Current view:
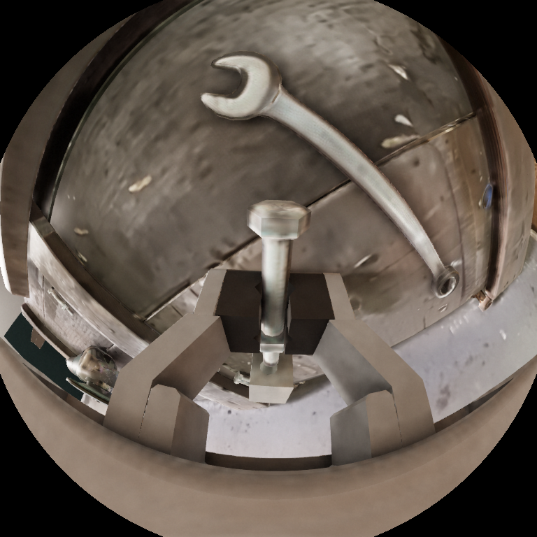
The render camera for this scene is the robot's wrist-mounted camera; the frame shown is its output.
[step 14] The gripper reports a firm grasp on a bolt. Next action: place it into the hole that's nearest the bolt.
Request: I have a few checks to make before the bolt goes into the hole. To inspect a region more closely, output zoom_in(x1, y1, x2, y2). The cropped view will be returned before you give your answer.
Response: zoom_in(210, 310, 310, 410)
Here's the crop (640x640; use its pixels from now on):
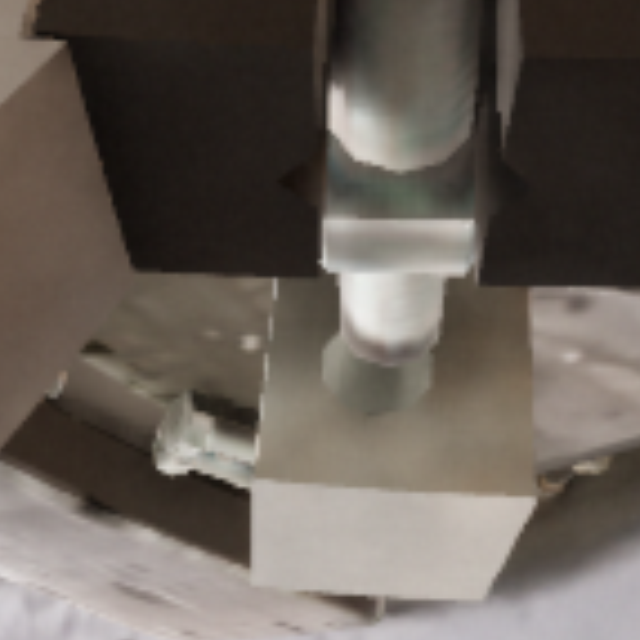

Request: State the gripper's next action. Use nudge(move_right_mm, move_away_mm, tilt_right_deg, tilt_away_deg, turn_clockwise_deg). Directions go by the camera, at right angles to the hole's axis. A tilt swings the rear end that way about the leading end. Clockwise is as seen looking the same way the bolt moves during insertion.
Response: nudge(-0.3, -0.9, 4, 0, 0)
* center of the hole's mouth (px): (377, 366)
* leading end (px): (389, 330)
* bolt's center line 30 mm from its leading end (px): (405, 14)
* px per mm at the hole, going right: 15.2
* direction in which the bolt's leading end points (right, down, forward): [-0.02, 0.83, 0.56]
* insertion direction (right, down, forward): [-0.08, 0.82, 0.57]
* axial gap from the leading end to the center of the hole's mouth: 3.6 mm
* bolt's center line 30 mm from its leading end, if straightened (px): (446, 23)
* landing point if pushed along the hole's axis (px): (384, 355)
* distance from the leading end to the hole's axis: 1.0 mm
